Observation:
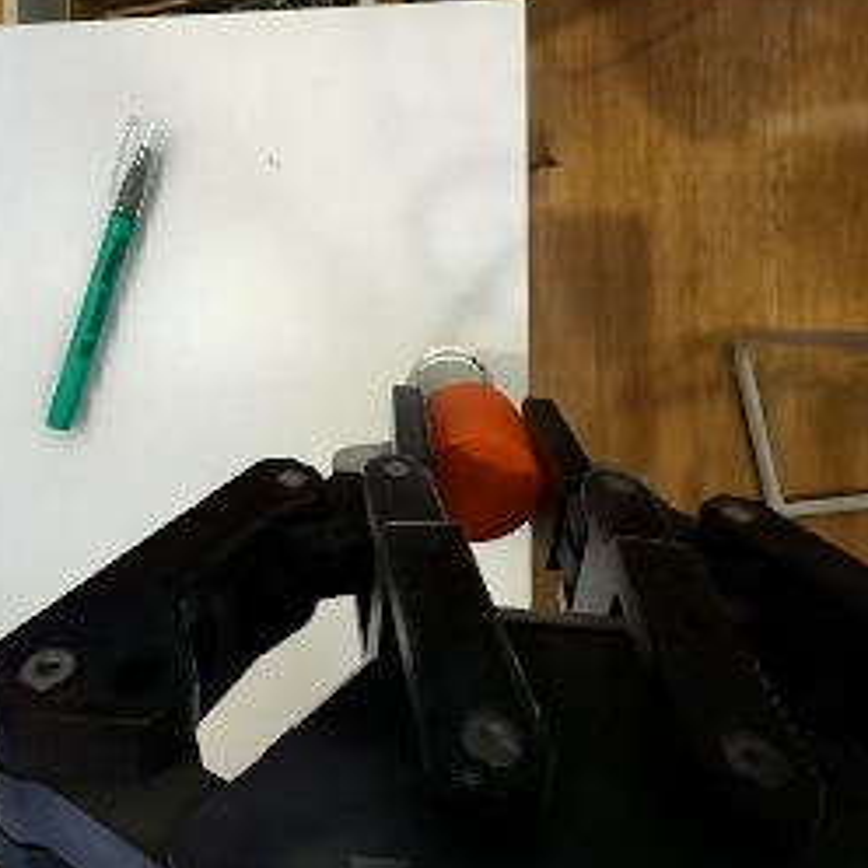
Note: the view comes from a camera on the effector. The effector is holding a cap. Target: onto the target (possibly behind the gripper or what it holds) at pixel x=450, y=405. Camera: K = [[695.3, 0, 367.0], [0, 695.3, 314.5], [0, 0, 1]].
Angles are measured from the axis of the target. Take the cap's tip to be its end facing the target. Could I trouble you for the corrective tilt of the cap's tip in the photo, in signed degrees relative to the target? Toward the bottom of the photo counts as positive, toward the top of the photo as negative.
+20°

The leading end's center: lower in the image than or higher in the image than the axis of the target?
Lower

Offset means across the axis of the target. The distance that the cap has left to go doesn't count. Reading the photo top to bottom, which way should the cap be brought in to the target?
Toward the top

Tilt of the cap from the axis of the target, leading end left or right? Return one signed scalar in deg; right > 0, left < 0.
-4

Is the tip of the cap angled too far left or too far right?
Too far left
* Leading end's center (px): [465, 432]
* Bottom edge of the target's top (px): [450, 451]
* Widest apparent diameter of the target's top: 93 px
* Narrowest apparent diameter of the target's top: 89 px
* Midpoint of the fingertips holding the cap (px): [465, 429]
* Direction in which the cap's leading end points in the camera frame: [0.02, -0.33, 0.94]

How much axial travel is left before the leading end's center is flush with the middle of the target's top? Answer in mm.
Can't tell exactly from nearly end-on: roughly 0 to 14 mm. A look from the side would settle it.
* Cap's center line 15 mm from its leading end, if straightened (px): [467, 443]
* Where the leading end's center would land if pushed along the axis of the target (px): [463, 426]
